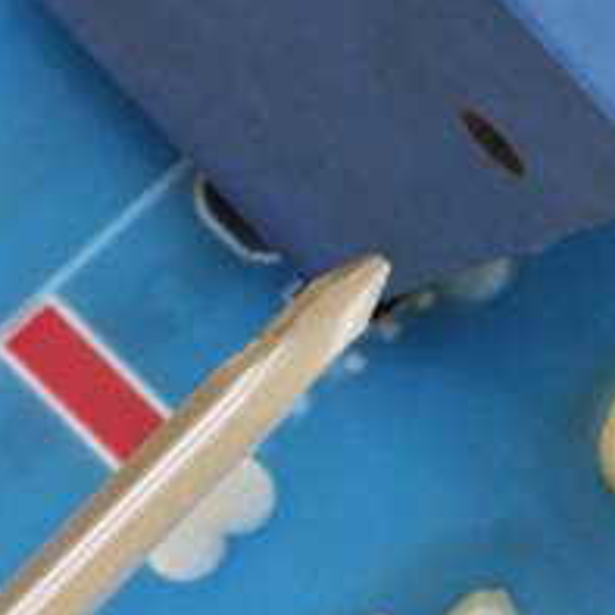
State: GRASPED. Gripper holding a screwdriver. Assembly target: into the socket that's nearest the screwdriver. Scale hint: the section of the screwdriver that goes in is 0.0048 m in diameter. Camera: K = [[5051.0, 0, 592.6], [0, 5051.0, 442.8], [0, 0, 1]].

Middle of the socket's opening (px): (492,142)
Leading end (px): (382,259)
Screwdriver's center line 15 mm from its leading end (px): (200,444)
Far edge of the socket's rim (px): (484,149)
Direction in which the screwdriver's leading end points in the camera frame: [0.69, -0.71, 0.10]
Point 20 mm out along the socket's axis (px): (249,372)
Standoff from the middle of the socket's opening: 10.5 mm
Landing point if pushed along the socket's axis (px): (511,138)
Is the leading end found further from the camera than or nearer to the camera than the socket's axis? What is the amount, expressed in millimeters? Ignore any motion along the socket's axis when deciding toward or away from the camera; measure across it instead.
Nearer, 4.3 mm
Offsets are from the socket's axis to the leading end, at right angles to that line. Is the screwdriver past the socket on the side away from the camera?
No
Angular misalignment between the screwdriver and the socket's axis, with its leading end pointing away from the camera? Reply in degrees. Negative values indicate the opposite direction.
-6
